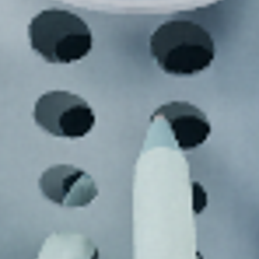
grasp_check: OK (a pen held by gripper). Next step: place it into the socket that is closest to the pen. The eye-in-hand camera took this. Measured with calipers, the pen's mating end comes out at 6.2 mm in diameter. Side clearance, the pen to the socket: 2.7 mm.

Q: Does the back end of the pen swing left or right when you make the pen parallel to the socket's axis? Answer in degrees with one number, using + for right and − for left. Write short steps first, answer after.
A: Leading end at (159, 119)
30 mm back along its center line: (164, 231)
If it were straight, that would be at (140, 223)
The difference has a component of 24.8 px right
At about 5.92 px/mm, that's 24.8 / 5.92 = 4.2 mm
Its back end leans asin(4.2 / 30) = 8° that way, so its leading end points left
Answer: -8
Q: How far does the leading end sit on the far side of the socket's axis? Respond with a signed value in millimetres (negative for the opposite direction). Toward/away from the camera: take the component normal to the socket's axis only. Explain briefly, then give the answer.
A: Leading end at (159, 119), socket at (180, 127)
Gap along the axis ≈ 2.8 mm
Pushed straight in, it lands at (161, 110)
Its miss has a component of 13.4 px closer to the camera
Scale that way ≈ 4.39 px/mm
Offset = 13.4 / 4.39 = 3.1 mm
Answer: -3.1
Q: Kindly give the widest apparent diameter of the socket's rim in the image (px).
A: 62 px
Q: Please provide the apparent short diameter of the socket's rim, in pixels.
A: 51 px
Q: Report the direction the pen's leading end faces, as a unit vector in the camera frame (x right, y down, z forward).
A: [-0.07, -0.76, 0.65]
